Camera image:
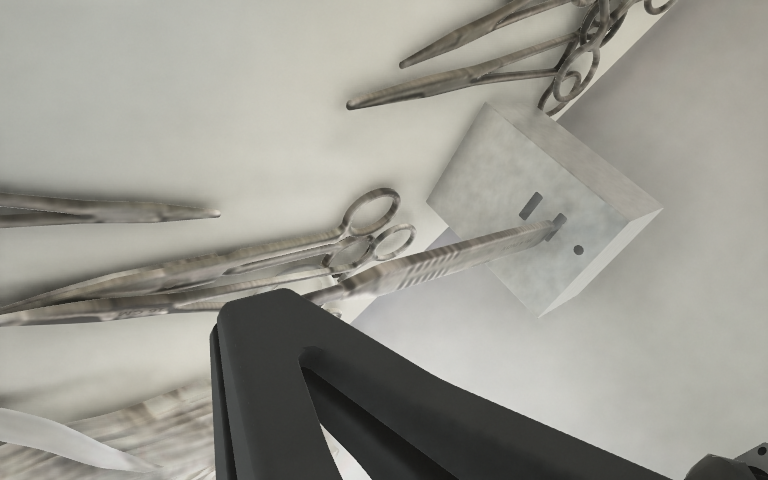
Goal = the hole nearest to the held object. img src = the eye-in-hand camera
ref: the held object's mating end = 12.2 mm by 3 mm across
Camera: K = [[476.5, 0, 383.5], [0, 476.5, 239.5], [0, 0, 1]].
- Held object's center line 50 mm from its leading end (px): [481, 250]
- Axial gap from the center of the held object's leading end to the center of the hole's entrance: 7.5 mm
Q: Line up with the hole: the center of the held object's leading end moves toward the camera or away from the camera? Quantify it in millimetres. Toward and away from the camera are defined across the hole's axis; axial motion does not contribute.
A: Away, 0.5 mm
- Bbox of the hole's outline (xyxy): [540, 212, 567, 242]
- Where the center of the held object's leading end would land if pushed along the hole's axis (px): [555, 228]
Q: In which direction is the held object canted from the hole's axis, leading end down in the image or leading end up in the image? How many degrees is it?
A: Down, 1 degree
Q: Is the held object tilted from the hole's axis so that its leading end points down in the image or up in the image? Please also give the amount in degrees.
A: Down, 1 degree
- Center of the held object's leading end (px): [546, 231]
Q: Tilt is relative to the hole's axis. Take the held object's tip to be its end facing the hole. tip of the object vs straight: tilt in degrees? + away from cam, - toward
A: +5°
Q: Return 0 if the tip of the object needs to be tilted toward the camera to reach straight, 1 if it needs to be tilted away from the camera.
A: 0
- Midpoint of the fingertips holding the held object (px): [249, 307]
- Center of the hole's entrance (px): [553, 227]
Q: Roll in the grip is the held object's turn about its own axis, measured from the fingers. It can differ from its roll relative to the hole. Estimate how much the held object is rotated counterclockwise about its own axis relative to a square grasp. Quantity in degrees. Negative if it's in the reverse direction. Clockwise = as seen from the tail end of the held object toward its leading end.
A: 1
